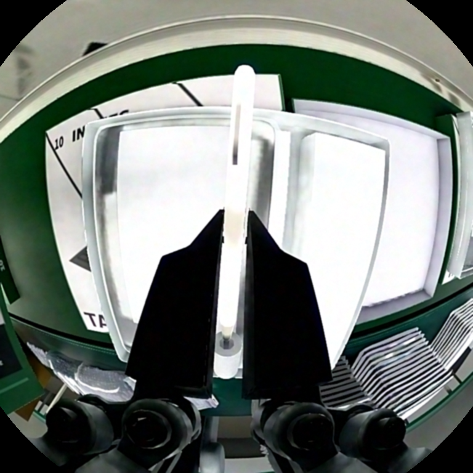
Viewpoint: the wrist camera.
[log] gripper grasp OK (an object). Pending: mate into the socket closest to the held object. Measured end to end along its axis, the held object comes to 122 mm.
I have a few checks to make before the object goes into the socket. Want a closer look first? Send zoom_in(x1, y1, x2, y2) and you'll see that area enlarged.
zoom_in(170, 320, 290, 440)
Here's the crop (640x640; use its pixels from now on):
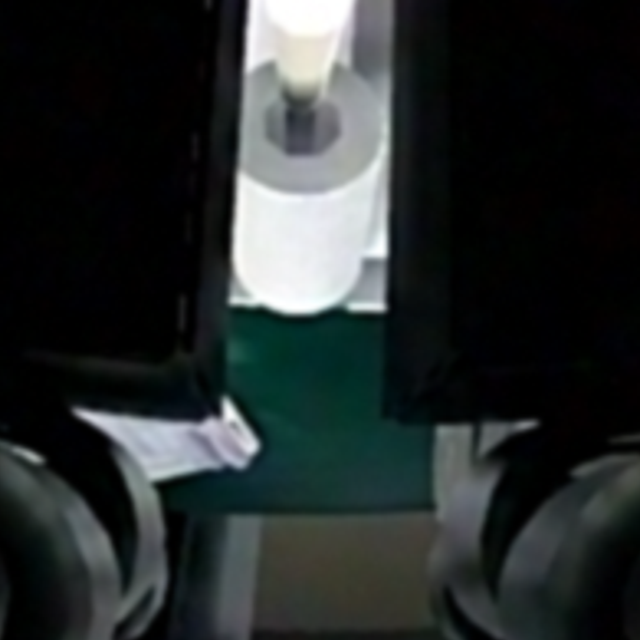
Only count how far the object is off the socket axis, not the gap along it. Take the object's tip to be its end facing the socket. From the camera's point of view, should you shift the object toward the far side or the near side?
The far side
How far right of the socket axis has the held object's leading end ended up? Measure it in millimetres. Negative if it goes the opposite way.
-0.3
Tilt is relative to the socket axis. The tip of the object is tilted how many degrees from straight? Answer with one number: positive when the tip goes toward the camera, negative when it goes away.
+15°
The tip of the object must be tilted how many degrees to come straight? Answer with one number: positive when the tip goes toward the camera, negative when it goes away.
-15°
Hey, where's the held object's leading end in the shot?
(300, 104)
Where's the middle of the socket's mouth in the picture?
(302, 123)
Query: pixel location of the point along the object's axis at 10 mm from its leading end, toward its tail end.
(304, 33)
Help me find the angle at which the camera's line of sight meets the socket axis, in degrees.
26°
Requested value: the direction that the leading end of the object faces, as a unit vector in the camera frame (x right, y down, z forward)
[-0.07, 0.95, 0.32]
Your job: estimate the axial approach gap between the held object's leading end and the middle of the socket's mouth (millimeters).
22.2 mm
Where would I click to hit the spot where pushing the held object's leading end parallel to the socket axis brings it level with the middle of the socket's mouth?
(297, 190)
